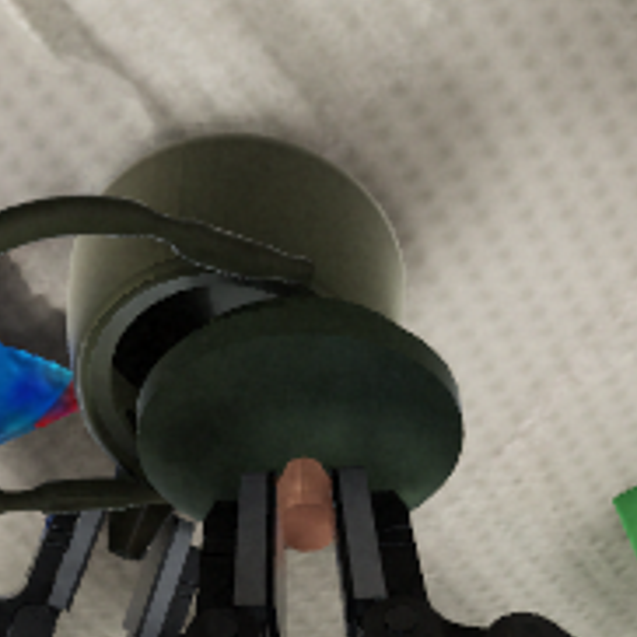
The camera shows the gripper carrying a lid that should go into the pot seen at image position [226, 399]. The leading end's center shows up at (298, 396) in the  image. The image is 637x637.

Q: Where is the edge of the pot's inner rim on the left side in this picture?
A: (86, 391)
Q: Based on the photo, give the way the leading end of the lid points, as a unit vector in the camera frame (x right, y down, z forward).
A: [-0.12, -0.63, 0.77]
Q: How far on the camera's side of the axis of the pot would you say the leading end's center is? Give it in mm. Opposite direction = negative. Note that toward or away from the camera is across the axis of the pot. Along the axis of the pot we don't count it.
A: 20.7
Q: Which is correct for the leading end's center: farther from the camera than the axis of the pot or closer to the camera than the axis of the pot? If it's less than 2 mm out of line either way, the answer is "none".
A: Closer
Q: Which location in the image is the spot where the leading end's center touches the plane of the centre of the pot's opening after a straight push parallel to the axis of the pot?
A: (296, 329)
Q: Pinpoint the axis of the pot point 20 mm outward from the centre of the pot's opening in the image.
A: (221, 449)
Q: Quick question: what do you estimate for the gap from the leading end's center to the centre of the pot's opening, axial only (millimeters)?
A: 27.4 mm
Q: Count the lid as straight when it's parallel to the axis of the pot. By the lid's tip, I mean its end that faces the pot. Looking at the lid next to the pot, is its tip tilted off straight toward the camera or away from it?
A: Its tip is tilted off toward the camera.
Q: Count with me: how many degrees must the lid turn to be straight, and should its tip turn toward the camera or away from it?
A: 13 degrees, away from the camera.
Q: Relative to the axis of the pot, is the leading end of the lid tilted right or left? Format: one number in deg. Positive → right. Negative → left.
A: -2
